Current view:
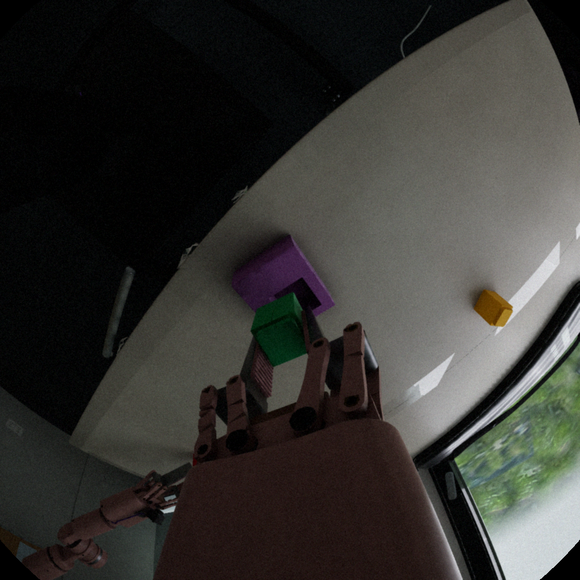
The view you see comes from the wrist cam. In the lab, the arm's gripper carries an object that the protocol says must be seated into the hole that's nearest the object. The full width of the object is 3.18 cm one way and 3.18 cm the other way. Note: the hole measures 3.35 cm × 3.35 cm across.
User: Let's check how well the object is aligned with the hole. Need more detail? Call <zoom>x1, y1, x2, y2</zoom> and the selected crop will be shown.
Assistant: <zoom>210, 240, 360, 390</zoom>
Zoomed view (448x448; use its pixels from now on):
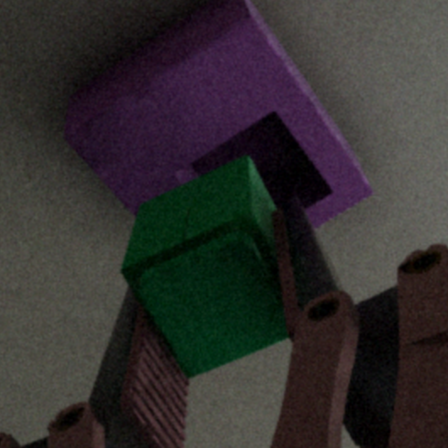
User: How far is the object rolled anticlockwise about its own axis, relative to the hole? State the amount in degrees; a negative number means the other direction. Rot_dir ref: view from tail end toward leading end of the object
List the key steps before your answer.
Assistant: Across its leading end, its midline runs from [167, 254] to [274, 205]
Matched to the hole, that would run from [171, 260] to [271, 199]
So it's rolled about 8° clockwise
Final answer: -8
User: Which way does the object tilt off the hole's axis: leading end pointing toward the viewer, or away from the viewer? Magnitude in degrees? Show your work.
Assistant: Leading end at [220, 230]
30 mm back along its center line: [218, 282]
If it were straight, that would be at [233, 305]
The difference has a component of 22.8 px toward the viewer
At about 3.25 px/mm, that's 22.8 / 3.25 = 7.0 mm
Its tail end leans asin(7.0 / 30) = 13° that way, so its leading end points away from the viewer
Final answer: 13° away
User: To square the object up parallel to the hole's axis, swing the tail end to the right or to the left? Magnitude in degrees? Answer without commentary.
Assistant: 4° right
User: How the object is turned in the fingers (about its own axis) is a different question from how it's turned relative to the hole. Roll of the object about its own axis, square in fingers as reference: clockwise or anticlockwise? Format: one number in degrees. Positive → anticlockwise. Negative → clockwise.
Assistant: -1
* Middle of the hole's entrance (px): [255, 183]
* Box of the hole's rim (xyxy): [173, 110, 333, 249]
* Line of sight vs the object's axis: 24°
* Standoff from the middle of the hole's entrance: 19.9 mm
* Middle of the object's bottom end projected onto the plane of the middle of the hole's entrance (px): [213, 189]
